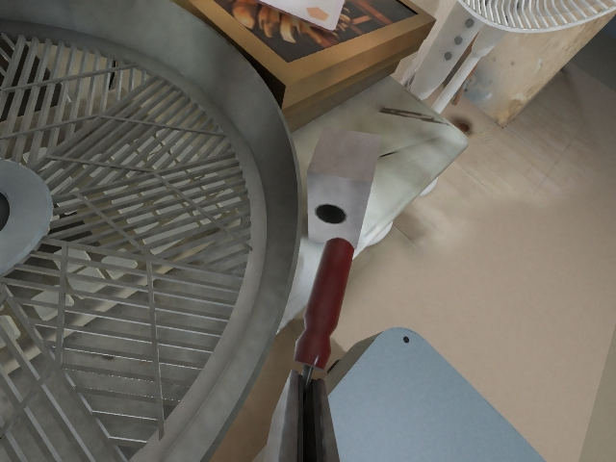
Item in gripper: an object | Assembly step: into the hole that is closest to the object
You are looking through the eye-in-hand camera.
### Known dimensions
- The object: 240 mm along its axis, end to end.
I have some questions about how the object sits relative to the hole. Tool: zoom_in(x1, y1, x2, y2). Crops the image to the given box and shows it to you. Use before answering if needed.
zoom_in(260, 180, 440, 360)
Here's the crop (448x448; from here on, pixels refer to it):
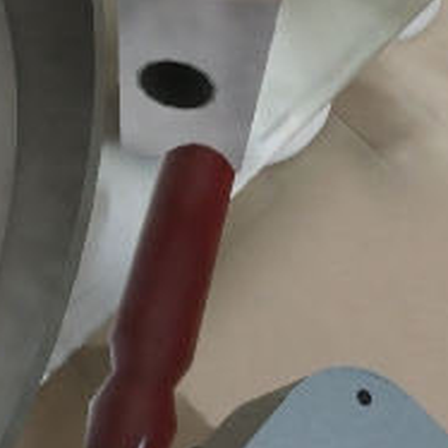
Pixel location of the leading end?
(201, 156)
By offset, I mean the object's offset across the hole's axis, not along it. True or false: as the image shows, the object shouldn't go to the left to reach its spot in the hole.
False
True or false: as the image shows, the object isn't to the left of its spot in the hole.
True
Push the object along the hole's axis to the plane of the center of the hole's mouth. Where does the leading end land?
(214, 100)
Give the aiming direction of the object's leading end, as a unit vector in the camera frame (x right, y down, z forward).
[0.27, -0.82, 0.50]
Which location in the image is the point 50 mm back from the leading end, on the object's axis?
(155, 332)
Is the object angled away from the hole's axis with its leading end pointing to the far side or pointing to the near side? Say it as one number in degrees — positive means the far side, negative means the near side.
-2
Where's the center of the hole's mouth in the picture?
(175, 85)
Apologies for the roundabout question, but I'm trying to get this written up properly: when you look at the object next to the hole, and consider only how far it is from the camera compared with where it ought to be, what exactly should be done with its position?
Move it closer to the camera
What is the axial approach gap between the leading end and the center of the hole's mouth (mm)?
19.1 mm
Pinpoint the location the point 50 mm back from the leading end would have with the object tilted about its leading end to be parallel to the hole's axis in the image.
(159, 330)
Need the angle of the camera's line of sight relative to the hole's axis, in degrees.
54 degrees
